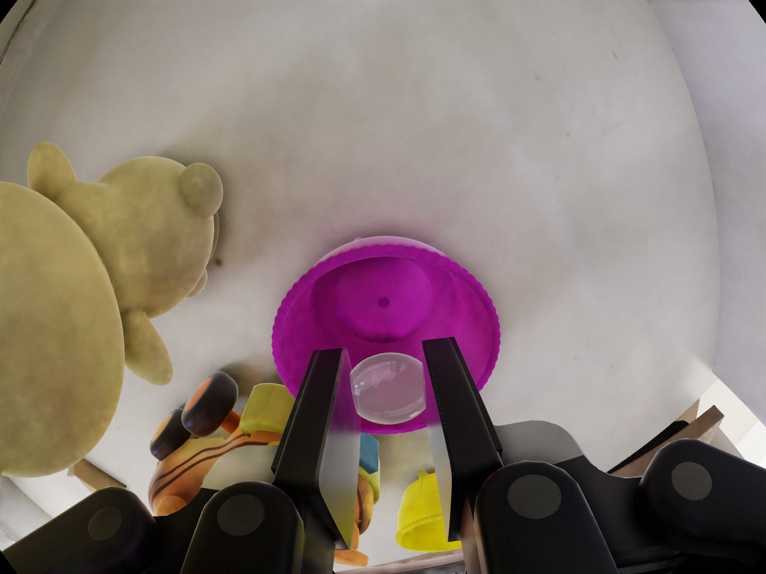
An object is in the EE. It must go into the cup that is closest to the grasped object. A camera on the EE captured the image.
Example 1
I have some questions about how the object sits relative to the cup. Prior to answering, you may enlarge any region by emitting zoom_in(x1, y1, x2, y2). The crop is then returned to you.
zoom_in(210, 160, 590, 540)
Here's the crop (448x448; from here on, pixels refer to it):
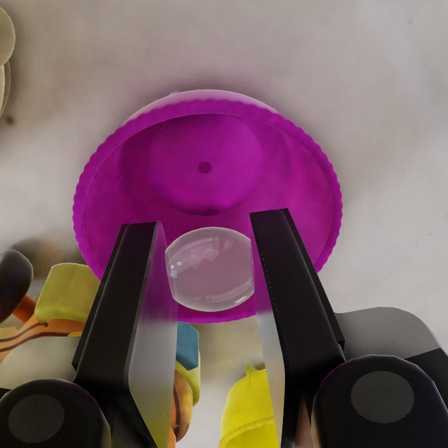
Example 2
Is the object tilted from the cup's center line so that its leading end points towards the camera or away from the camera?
Away
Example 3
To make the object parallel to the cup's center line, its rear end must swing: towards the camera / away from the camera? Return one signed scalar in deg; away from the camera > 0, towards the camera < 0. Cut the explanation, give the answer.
4
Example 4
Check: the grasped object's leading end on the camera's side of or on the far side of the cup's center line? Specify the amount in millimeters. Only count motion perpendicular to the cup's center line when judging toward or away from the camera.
Far side, 0.4 mm
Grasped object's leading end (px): (211, 263)
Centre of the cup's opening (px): (209, 236)
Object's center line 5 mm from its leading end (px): (212, 279)
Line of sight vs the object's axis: 38°
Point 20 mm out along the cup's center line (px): (214, 306)
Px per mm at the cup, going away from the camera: 3.7
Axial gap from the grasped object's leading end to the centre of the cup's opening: 8.2 mm
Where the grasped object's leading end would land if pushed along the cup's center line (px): (209, 237)
